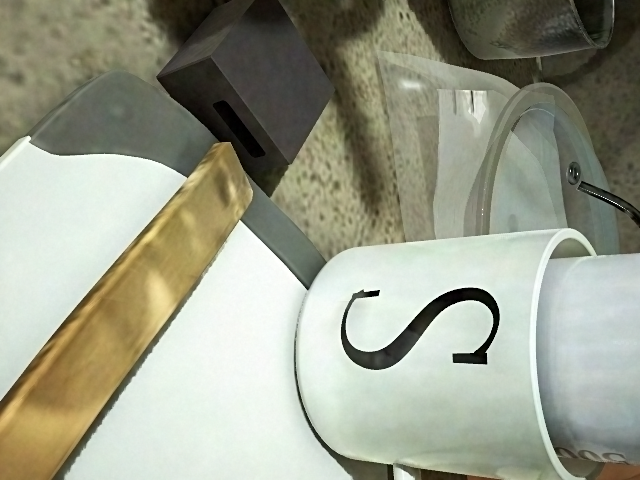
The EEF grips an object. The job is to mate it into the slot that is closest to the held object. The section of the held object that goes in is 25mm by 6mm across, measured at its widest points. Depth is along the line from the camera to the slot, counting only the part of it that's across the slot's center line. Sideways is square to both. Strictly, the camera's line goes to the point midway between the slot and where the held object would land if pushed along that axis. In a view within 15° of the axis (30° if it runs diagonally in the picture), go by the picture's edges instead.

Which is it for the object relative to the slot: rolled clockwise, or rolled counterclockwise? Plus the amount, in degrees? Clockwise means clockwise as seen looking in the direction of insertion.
8° clockwise
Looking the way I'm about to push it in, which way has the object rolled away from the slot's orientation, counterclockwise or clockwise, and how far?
Clockwise, 8°.
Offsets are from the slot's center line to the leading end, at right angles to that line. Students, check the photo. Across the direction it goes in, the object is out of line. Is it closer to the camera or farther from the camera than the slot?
Farther
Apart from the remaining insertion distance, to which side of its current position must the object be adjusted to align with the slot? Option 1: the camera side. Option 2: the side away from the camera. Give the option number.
1
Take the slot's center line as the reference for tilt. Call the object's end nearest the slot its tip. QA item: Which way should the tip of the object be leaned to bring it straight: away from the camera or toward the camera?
The tip should be leaned 19° toward the camera.
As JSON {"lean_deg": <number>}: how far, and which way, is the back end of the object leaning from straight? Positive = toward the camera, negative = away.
{"lean_deg": 19}
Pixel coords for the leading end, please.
(236, 168)
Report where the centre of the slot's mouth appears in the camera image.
(239, 130)
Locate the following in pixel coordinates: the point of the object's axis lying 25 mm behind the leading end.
(211, 202)
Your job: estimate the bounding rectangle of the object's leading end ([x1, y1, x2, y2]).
[219, 140, 253, 194]
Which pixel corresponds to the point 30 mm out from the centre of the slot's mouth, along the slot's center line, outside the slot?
(200, 186)
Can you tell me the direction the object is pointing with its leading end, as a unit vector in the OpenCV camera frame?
[0.24, -0.54, 0.81]
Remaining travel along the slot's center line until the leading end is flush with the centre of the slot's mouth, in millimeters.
12 mm
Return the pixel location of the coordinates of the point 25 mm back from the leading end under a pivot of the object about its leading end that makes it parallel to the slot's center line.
(204, 217)
